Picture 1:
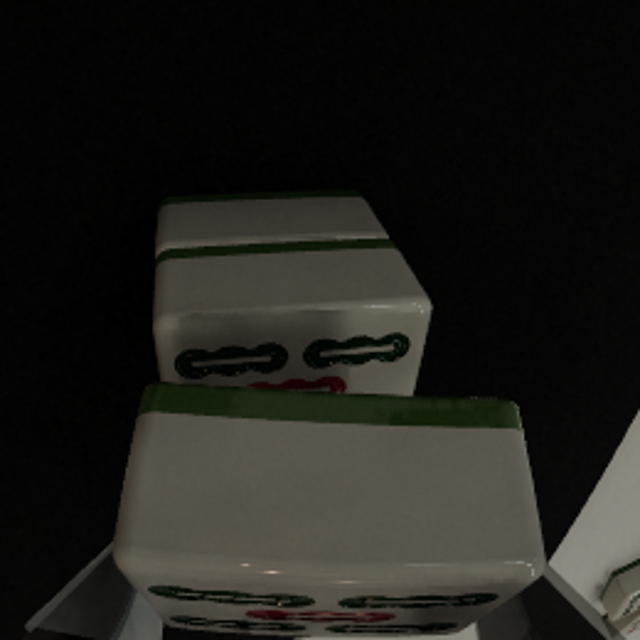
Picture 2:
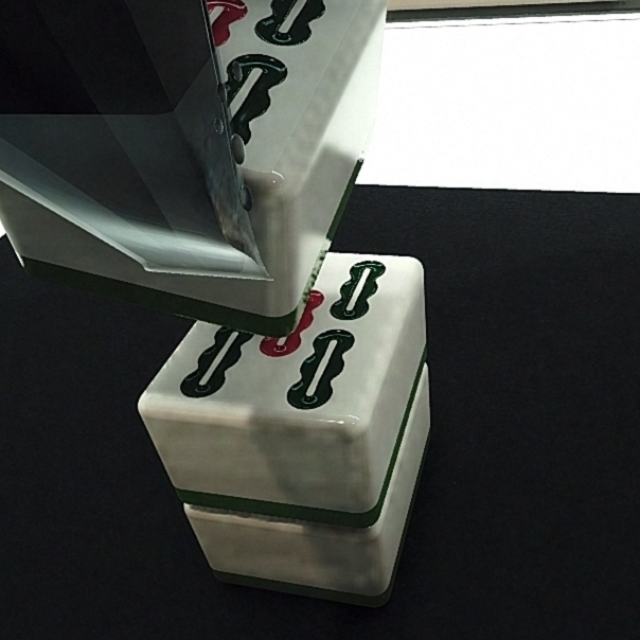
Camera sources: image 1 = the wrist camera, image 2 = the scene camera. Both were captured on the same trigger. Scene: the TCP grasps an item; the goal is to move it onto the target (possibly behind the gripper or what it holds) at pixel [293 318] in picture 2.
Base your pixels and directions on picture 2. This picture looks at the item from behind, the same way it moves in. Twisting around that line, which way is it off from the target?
Counterclockwise.

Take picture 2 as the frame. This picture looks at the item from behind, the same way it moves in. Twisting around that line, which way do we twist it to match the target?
Clockwise.

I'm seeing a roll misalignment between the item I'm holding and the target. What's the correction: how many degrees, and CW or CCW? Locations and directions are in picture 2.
2° CW

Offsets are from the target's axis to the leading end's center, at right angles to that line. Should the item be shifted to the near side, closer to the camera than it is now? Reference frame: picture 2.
Yes

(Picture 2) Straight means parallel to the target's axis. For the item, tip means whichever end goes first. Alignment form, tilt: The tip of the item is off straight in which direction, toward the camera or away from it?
The tip is off straight by 16° away from the camera.

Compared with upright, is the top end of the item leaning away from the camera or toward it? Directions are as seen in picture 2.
toward

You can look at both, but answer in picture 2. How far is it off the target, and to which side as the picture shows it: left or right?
5.9 mm to the left

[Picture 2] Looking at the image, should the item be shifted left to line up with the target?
No

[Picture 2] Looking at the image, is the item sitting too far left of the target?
Yes

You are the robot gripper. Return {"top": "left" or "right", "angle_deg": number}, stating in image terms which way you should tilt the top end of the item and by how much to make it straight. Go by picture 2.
{"top": "left", "angle_deg": 6}

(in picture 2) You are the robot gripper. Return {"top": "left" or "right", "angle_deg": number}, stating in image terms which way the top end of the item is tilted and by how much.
{"top": "right", "angle_deg": 6}

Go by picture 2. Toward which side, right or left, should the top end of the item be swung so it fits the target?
left
